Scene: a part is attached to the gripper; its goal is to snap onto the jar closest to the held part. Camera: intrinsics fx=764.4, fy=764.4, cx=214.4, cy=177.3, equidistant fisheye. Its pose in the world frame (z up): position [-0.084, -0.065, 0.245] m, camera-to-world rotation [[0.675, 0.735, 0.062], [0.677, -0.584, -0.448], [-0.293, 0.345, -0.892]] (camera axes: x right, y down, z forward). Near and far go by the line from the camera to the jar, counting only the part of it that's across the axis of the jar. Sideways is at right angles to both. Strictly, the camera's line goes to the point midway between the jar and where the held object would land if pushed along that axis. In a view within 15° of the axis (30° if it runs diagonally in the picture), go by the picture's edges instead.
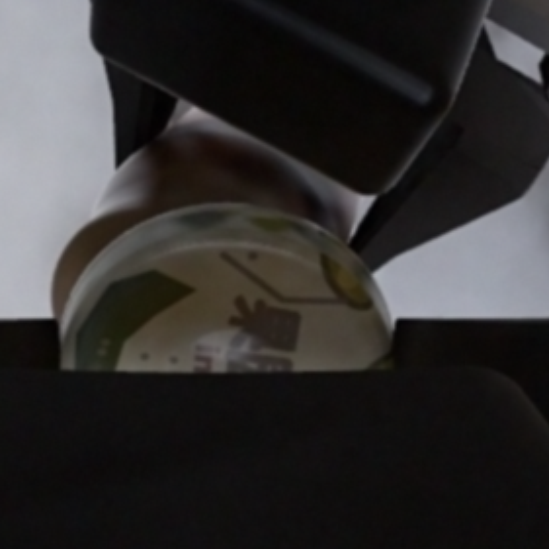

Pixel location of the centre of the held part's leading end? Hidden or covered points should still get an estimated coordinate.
[226, 359]
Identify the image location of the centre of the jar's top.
[155, 334]
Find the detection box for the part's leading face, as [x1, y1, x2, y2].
[61, 200, 392, 488]
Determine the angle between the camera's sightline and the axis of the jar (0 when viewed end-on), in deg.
39 deg
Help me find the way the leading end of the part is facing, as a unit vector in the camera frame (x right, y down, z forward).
[0.01, -0.29, 0.96]
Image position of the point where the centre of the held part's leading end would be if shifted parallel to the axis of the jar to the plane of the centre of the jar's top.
[253, 308]
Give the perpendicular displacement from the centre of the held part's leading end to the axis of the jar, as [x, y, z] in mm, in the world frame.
[-7.5, -21.8, 0.0]
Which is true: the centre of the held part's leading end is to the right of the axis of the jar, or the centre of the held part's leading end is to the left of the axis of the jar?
Right
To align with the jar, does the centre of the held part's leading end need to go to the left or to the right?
Left
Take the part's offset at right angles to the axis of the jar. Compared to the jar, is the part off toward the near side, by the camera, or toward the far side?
Toward the near side, 18 mm.
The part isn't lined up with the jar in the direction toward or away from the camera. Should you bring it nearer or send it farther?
Farther
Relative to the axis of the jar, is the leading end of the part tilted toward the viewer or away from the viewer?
Away
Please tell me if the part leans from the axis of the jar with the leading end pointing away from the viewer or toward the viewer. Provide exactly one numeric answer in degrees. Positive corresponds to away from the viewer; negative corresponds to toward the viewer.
+12
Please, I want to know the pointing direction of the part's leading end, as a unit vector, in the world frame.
[-0.14, -0.26, -0.96]
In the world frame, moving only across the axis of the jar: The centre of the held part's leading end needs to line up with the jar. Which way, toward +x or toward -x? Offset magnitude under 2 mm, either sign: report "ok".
-x
